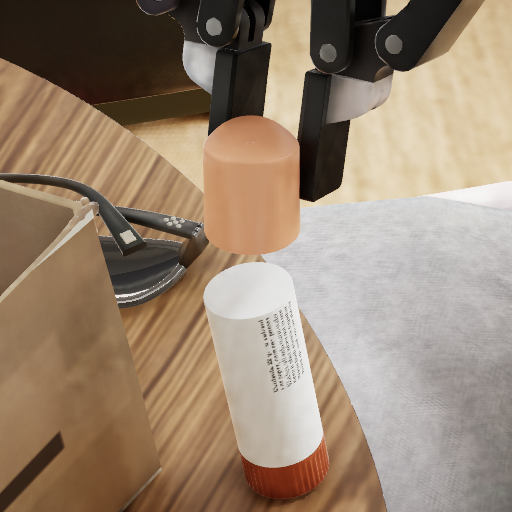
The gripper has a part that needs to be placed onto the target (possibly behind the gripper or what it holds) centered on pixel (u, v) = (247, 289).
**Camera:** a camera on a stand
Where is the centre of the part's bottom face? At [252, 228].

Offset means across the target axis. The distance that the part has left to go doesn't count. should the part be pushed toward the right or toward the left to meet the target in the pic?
toward the left
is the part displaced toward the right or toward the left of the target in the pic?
toward the right
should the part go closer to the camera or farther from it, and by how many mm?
farther from the camera, 2 mm
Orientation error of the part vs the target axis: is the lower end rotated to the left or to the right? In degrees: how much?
left, 9°
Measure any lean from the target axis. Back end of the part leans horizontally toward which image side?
Right
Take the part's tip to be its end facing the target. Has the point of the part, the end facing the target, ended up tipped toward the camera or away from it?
Toward the camera
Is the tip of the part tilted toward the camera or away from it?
toward
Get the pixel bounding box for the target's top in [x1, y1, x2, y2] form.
[203, 261, 292, 319]
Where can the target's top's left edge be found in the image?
[202, 299]
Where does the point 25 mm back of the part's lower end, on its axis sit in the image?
[250, 154]
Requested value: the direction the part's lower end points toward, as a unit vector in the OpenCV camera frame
[0.01, 0.83, 0.56]
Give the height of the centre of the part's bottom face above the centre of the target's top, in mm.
23 mm
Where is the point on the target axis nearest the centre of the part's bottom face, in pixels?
[234, 229]
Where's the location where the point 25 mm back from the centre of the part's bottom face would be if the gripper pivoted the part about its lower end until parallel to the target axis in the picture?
[237, 157]
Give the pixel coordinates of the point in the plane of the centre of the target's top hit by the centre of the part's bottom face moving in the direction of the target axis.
[265, 289]
